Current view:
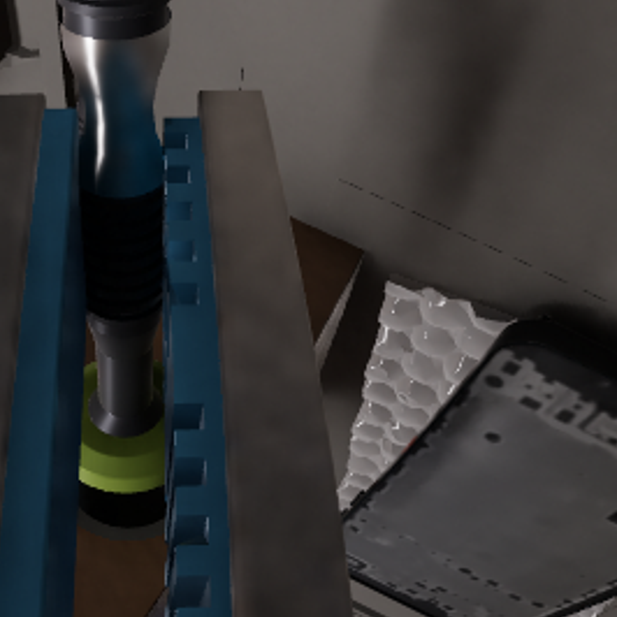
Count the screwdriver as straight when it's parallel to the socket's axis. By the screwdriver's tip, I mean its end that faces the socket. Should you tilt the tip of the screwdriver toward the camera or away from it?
away

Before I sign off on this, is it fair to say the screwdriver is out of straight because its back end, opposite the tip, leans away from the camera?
Yes

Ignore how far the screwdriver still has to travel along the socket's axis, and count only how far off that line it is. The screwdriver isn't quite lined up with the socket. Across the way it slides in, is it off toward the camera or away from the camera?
toward
